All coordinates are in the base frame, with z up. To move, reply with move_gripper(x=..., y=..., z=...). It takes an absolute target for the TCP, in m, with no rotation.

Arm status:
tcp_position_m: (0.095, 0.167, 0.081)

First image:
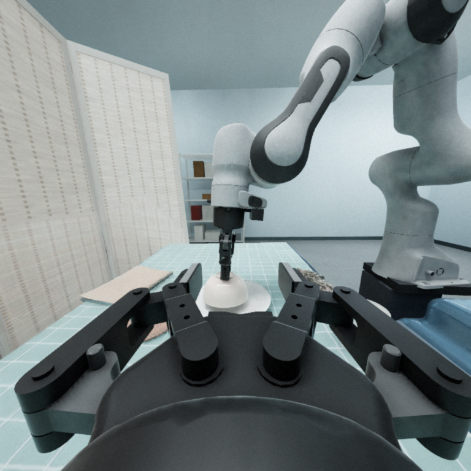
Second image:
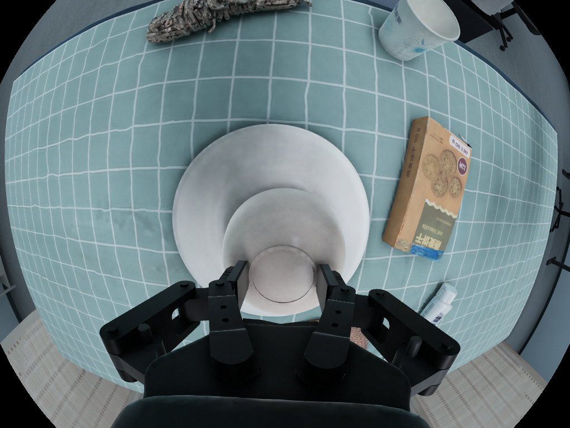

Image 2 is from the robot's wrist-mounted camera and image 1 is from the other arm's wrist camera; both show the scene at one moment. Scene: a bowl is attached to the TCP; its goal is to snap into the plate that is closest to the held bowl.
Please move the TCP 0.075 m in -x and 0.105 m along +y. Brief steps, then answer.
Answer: Now at (0.095, 0.167, 0.081)
Move by (-0.075, 0.105, 0.000)
x: 0.095 - 0.075 = 0.020
y: 0.167 + 0.105 = 0.272
z: 0.081 + 0.000 = 0.081
Answer: move_gripper(x=0.020, y=0.272, z=0.081)
